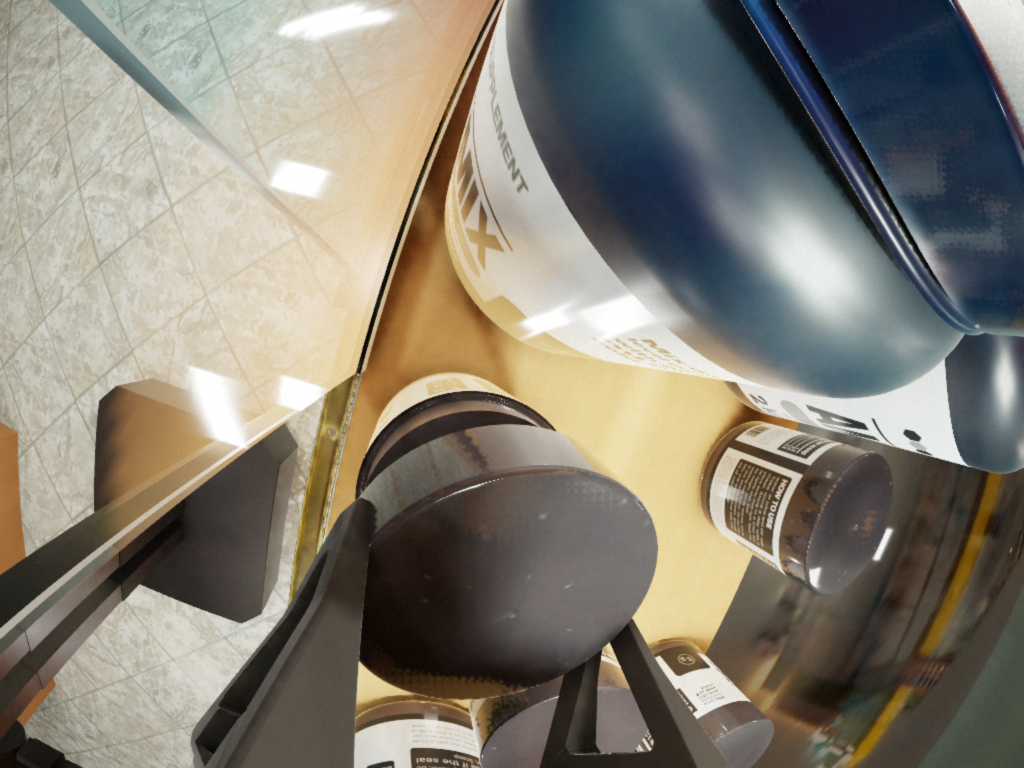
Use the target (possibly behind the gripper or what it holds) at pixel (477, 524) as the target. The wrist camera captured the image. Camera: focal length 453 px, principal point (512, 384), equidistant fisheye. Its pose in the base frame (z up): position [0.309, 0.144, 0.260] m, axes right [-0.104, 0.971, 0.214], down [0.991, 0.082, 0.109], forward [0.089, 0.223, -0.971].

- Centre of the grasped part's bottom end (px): (489, 557)
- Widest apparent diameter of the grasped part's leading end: 289 px
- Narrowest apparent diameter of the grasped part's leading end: 214 px
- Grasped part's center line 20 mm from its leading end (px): (507, 601)
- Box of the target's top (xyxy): [360, 411, 586, 618]
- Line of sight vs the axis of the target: 25°
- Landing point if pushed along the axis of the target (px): (478, 527)
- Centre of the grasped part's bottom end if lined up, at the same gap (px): (487, 554)
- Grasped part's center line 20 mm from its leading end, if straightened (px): (501, 590)

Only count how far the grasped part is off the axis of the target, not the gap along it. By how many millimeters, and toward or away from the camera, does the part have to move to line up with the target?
1 mm toward the camera.

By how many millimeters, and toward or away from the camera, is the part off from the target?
1 mm away from the camera.

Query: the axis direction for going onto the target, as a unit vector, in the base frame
[0.00, 0.00, -1.00]

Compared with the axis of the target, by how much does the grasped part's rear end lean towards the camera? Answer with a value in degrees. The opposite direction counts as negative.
-14

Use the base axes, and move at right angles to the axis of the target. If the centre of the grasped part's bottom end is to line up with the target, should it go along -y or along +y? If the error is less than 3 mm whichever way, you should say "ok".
ok

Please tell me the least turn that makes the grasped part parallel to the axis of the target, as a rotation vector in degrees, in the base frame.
[7, -13, 0]
